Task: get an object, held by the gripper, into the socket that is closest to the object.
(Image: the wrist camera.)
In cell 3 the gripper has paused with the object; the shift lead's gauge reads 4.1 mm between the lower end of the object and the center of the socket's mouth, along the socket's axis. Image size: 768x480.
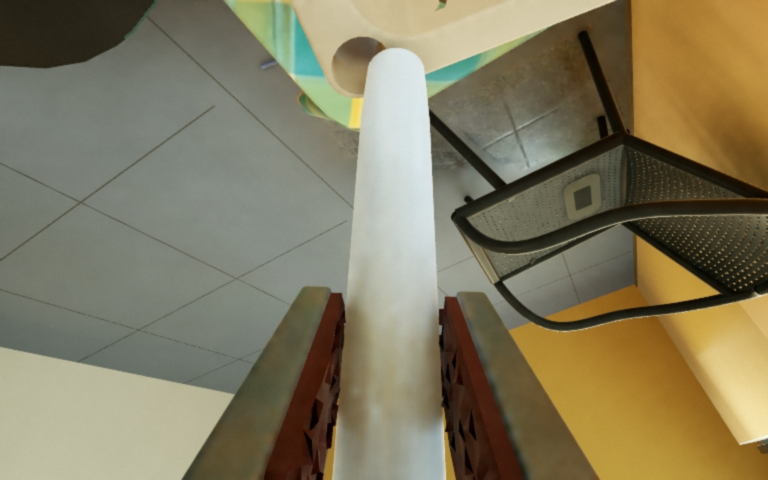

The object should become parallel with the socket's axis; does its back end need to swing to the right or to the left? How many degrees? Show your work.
Leading end at x=395, y=72
50 mm back along its center line: x=393, y=235
If it were straight, that would be at x=446, y=211
The difference has a component of 58.3 px to the left
At about 4.99 px/mm, that's 58.3 / 4.99 = 11.7 mm
Its back end leans asin(11.7 / 50) = 14° that way, so its leading end points to the right
Final answer: Right, 14°

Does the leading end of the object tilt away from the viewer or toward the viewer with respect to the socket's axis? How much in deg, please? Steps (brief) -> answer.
If it were straight, the object would be seen about 33° from end-on
It's seen about 39° from end-on
Its back end leans 39 - 33 = 6° away from the viewer, so its leading end points toward the viewer
Final answer: Toward, 6°

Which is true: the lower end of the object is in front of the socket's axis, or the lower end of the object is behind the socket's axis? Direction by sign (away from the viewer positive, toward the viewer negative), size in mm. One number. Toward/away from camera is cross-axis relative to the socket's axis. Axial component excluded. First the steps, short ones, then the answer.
Leading end at x=395, y=72, socket at x=361, y=66
Gap along the axis ≈ 4.1 mm
Pushed straight in, it lands at x=392, y=64
Its miss has a component of 8.4 px away from the viewer
Scale that way ≈ 3.42 px/mm
Offset = 8.4 / 3.42 = 2.5 mm
Final answer: 2.5

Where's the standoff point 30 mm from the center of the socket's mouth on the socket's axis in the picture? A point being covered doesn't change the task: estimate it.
x=380, y=137

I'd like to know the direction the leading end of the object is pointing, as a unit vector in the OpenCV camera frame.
[0.03, -0.88, 0.47]

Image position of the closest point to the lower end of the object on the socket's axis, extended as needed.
x=363, y=75
